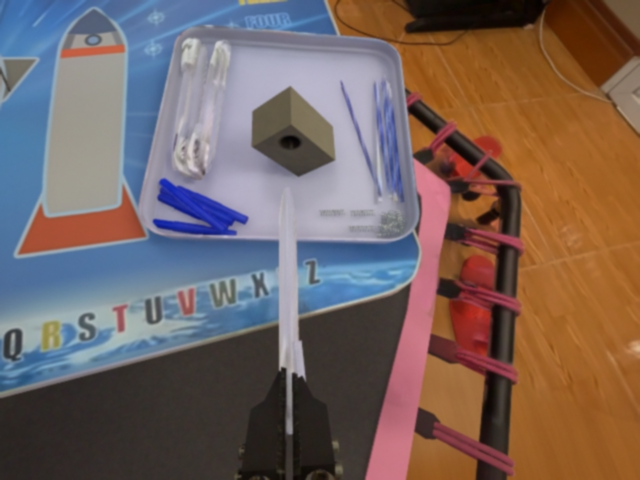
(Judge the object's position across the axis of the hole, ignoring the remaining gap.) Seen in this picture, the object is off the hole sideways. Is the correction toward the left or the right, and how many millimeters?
Toward the right, 2 mm

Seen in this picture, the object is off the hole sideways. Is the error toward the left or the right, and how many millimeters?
Toward the left, 2 mm
